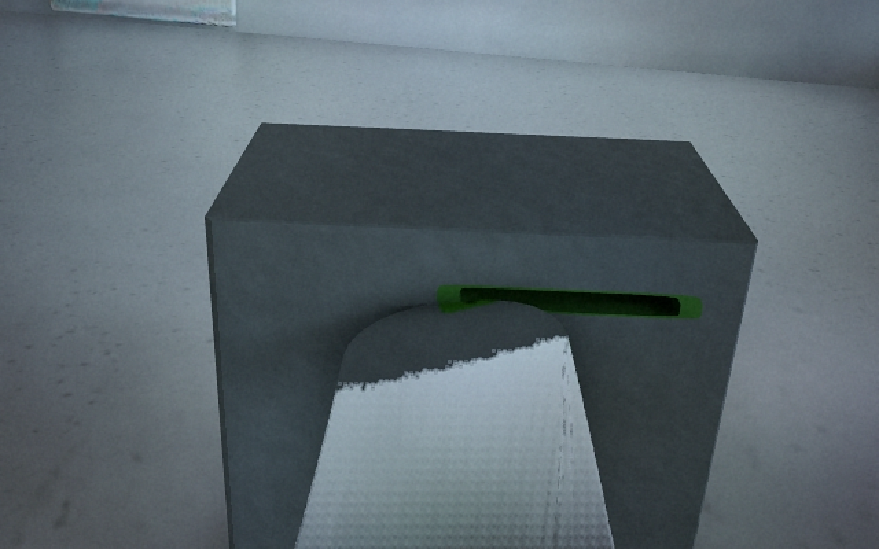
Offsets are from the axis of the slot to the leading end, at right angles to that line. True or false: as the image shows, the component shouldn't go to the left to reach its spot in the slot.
True
